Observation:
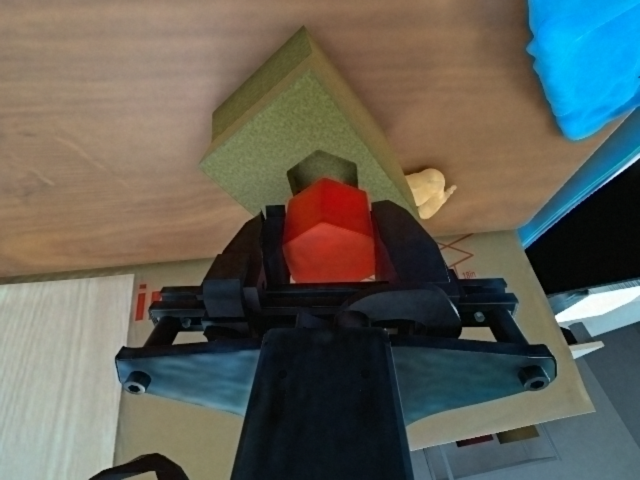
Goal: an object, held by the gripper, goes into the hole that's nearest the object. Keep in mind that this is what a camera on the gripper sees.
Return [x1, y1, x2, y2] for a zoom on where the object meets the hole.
[220, 90, 420, 290]
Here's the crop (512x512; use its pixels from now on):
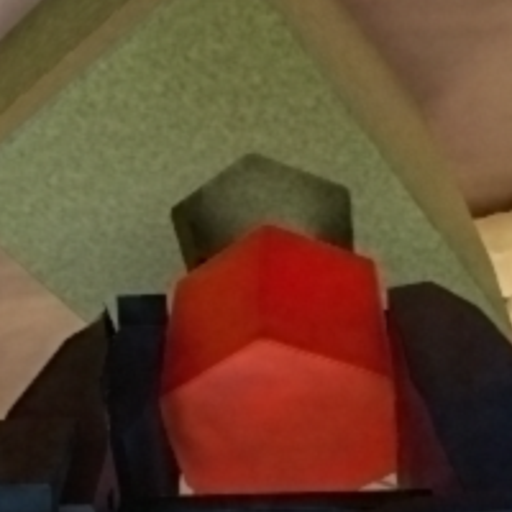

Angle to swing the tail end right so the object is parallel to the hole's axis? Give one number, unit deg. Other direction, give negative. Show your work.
Leading end at (281, 316)
20 mm back along its center line: (281, 405)
If it were straight, that would be at (280, 403)
The difference has a component of 0.5 px right
At about 7.15 px/mm, that's 0.5 / 7.15 = 0.1 mm
Its tail end leans asin(0.1 / 20) = 0° that way
Answer: 0

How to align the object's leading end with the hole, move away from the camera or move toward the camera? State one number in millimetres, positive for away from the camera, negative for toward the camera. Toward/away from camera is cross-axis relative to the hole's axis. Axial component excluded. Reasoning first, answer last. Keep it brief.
Leading end at (281, 316), hole at (265, 242)
Gap along the axis ≈ 24.4 mm
Pushed straight in, it lands at (282, 234)
Its miss has a component of 9.1 px toward the camera
Scale that way ≈ 4.79 px/mm
Offset = 9.1 / 4.79 = 1.9 mm
Answer: 1.9
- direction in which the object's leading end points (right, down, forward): [0.02, -0.68, 0.74]
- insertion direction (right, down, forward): [0.03, -0.67, 0.75]
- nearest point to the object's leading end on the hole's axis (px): (262, 326)
